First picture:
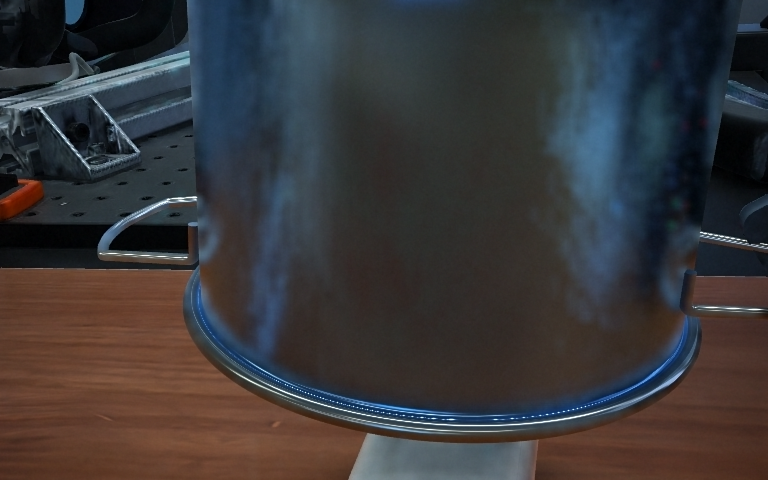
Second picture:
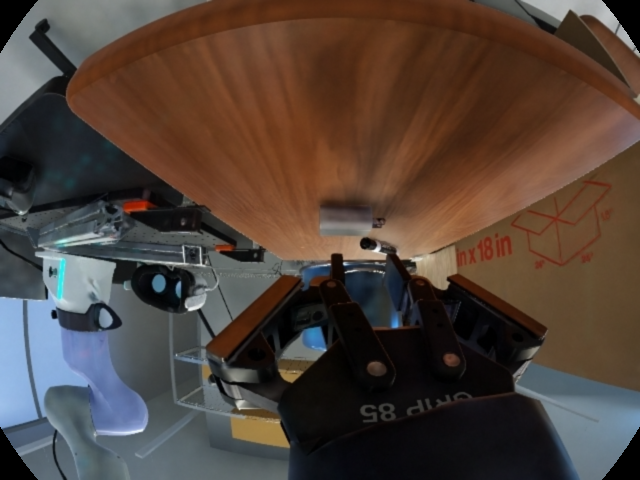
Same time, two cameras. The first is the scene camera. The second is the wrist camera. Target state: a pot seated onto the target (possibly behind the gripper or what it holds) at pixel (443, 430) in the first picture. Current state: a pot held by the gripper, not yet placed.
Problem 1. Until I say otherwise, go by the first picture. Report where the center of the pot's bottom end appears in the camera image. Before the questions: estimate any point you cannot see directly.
[437, 299]
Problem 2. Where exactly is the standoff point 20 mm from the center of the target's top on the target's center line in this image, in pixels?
[441, 349]
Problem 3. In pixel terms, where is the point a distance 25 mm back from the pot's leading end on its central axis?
[445, 179]
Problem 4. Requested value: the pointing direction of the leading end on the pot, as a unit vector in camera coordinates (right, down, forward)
[-0.03, 0.92, 0.39]
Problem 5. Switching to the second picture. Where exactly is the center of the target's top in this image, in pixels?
[344, 233]
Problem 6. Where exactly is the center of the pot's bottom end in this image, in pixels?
[352, 270]
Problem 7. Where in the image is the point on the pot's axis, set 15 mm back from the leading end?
[352, 286]
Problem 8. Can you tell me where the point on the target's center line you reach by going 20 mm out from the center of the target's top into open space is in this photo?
[344, 254]
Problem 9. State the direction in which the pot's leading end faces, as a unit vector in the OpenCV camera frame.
[0.00, -0.96, 0.28]
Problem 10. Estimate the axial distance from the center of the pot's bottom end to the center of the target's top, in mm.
34.9
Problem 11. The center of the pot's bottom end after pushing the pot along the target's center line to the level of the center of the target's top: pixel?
[351, 233]
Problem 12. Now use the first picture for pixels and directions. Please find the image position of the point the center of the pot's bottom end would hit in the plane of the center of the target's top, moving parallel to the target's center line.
[442, 449]
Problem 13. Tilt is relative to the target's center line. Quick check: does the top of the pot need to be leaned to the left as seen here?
Yes.
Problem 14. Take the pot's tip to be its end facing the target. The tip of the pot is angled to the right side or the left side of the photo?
It is angled to the left side.
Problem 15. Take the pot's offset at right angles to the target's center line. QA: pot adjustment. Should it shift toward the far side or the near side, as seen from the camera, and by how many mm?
Far side, 6.8 mm
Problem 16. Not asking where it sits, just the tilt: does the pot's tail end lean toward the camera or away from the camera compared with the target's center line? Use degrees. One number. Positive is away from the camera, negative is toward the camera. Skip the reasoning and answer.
-1
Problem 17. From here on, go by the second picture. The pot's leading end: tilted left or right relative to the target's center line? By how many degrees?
1° left
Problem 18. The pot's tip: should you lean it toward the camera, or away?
toward
